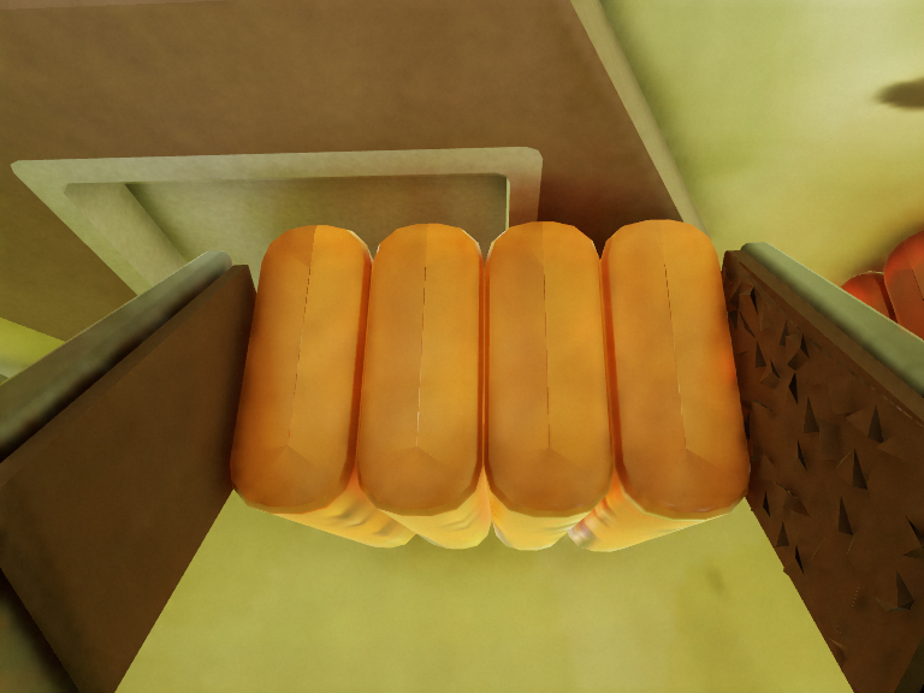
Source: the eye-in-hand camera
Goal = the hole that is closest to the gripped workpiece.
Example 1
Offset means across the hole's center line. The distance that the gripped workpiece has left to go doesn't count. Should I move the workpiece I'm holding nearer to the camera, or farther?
I should move it farther.

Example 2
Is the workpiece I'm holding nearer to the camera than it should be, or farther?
It's nearer than it should be.

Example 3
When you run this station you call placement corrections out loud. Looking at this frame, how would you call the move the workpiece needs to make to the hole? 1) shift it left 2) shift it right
1

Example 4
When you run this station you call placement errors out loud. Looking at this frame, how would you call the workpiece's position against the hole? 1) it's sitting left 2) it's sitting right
2

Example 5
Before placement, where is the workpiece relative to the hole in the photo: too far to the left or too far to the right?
It's too far to the right.

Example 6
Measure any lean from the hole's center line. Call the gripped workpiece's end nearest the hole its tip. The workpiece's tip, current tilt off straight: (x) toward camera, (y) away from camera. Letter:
x
